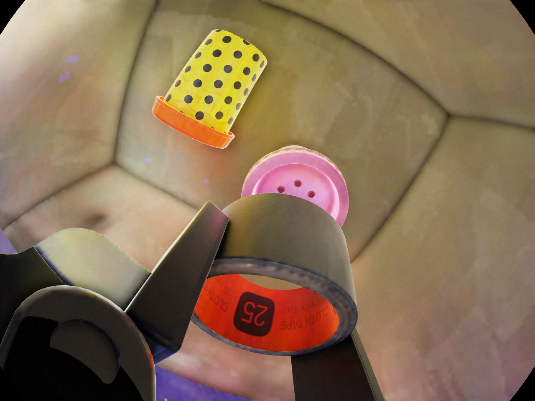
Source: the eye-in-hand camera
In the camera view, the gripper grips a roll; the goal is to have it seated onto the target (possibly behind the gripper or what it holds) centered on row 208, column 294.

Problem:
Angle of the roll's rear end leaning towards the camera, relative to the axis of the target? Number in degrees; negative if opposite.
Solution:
-4

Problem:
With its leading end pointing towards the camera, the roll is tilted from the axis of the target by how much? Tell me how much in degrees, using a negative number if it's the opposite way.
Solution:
4

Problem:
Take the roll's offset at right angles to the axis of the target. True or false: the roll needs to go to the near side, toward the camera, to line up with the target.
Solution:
True

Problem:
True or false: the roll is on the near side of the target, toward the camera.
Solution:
False

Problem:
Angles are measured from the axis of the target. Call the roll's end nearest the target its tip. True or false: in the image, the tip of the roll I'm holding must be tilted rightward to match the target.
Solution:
False

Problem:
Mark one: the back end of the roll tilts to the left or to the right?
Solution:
left

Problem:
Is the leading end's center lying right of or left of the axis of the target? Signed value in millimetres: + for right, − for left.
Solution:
-6.0
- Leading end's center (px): (276, 254)
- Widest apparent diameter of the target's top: 109 px
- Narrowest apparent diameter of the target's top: 98 px
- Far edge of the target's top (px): (291, 252)
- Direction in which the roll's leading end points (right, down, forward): [0.17, -0.47, 0.87]
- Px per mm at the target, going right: 2.2
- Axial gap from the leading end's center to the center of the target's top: 30.8 mm
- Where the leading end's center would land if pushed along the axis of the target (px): (281, 211)
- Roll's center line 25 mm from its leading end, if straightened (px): (268, 317)
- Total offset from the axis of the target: 6.3 mm
